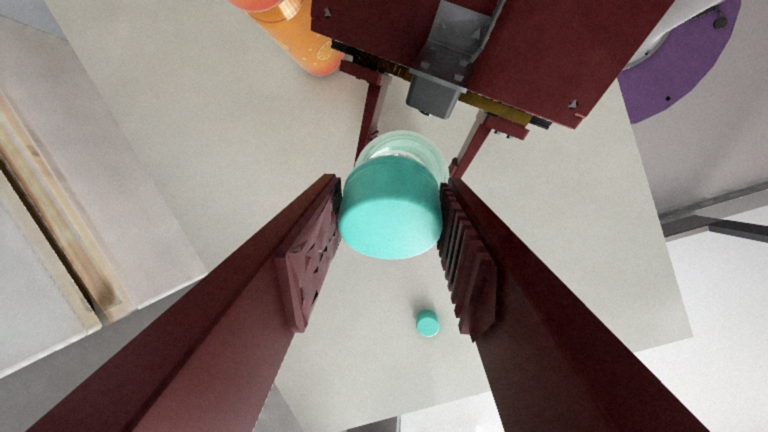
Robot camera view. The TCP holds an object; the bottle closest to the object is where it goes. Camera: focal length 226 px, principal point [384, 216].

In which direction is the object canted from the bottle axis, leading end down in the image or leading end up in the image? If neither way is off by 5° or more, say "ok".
Up
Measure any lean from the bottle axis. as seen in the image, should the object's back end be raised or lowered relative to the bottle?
it should be raised.
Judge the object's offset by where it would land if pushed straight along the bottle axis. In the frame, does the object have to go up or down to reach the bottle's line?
It has to go up in the frame.
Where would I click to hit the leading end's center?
[390, 195]
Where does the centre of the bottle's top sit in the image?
[396, 185]
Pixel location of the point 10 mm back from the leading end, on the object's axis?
[390, 216]
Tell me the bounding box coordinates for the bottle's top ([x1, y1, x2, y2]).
[358, 145, 435, 222]
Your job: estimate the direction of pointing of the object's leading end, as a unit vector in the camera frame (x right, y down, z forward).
[0.05, -0.75, 0.66]
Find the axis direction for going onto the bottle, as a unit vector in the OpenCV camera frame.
[0.11, -0.20, 0.97]
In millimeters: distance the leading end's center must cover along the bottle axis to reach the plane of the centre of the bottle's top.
Unclear when looking along the axis: probably 15 to 26 mm. A look from the side would settle it.
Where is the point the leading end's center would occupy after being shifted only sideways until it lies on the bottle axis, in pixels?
[393, 189]
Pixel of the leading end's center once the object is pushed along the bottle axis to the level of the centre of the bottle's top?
[394, 190]
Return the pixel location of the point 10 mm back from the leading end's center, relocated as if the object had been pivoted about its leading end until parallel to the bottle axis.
[388, 199]
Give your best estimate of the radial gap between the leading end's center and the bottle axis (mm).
2.4
